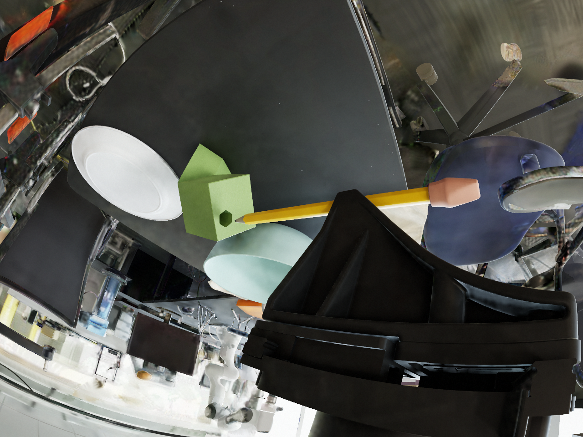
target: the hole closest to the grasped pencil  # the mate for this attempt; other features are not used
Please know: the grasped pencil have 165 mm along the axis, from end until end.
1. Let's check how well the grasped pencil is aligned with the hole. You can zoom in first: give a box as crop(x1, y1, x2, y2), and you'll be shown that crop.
crop(190, 180, 290, 280)
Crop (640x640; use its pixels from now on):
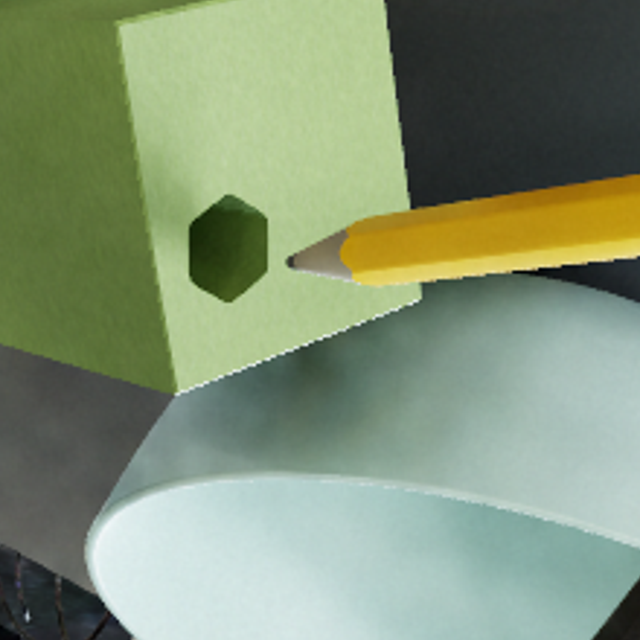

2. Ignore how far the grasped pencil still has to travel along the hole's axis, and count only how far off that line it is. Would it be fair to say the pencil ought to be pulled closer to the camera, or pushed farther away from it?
pushed

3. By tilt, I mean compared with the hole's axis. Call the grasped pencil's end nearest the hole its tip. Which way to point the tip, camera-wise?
Toward the camera.

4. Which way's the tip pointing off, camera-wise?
Away from the camera.

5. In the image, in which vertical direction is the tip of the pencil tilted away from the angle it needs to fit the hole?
Down

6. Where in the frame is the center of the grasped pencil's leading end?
[289, 262]

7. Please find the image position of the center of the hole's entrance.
[229, 248]

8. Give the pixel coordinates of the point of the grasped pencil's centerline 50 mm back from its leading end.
[598, 220]

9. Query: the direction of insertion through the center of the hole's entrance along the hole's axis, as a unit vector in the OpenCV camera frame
[-0.76, -0.10, 0.64]

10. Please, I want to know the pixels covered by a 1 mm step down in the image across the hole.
8.0

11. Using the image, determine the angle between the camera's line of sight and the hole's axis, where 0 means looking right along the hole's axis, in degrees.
37°

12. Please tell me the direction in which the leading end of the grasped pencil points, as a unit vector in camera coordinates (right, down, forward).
[-0.75, 0.09, 0.65]

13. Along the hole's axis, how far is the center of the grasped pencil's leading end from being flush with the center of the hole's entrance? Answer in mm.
14.6 mm

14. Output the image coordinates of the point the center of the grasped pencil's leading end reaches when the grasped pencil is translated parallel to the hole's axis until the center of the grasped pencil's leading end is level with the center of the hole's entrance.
[217, 250]

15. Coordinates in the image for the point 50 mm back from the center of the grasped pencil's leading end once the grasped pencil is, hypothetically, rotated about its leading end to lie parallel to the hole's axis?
[603, 318]

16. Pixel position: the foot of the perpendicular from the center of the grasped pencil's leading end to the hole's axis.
[301, 261]
